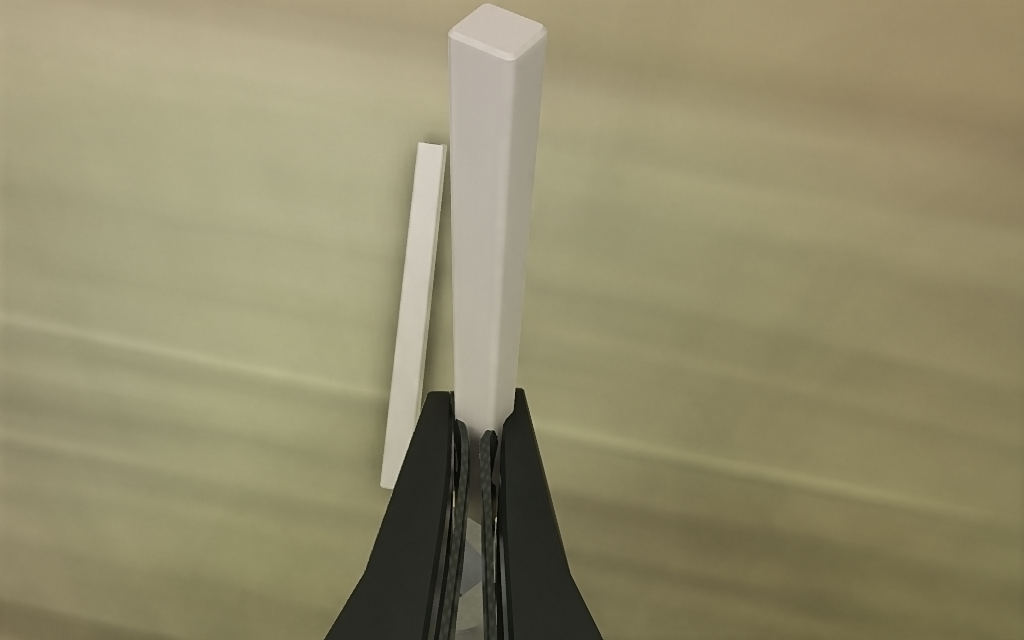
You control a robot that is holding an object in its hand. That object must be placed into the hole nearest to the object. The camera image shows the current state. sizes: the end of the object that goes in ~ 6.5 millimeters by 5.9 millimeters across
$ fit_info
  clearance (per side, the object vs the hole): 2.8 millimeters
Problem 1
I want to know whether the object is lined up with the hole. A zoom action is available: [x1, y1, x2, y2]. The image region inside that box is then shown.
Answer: [290, 280, 650, 640]
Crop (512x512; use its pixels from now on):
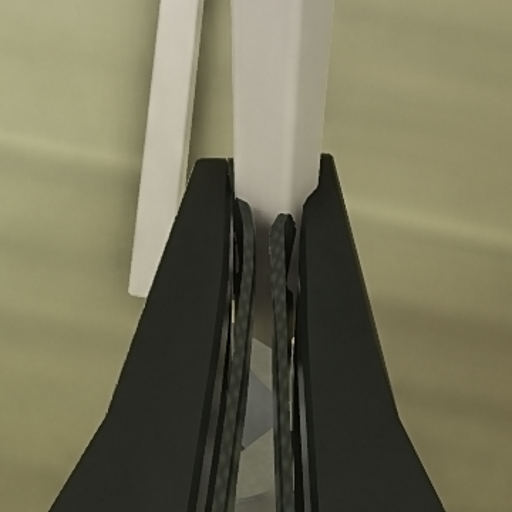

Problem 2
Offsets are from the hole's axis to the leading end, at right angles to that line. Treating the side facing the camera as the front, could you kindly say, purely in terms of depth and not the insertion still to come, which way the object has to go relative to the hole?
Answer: Toward the back

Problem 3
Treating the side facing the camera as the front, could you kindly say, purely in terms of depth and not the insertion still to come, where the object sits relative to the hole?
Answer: In front of it

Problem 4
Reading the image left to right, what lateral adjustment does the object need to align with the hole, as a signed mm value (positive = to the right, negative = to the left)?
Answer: -4.9 mm

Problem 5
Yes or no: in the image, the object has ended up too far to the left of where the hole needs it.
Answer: No

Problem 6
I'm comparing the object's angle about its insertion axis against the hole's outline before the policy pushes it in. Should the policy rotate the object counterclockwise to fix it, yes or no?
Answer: No.

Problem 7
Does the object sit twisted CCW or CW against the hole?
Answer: It sits twisted 16° CCW.

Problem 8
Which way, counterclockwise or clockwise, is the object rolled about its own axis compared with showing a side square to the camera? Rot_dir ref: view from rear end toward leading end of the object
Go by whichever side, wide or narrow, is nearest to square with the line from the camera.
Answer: Clockwise

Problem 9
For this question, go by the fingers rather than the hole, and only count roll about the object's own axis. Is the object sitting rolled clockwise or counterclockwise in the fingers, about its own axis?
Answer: Clockwise

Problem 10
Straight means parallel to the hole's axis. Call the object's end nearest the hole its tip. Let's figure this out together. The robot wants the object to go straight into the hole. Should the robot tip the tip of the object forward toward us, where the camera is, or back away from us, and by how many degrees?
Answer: Forward toward us, 3 degrees.

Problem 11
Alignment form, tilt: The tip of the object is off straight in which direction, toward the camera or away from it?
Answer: The tip is off straight by 3° away from the camera.
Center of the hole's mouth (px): [228, 406]
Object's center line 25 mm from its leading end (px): [276, 192]
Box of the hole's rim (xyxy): [164, 351, 291, 465]
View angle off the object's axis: 30°
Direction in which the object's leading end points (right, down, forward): [-0.04, 0.66, 0.75]
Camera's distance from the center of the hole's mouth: 18.3 cm
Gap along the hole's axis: 28.8 mm
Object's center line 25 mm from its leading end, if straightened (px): [278, 180]
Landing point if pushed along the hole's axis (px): [265, 450]
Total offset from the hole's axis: 7.9 mm
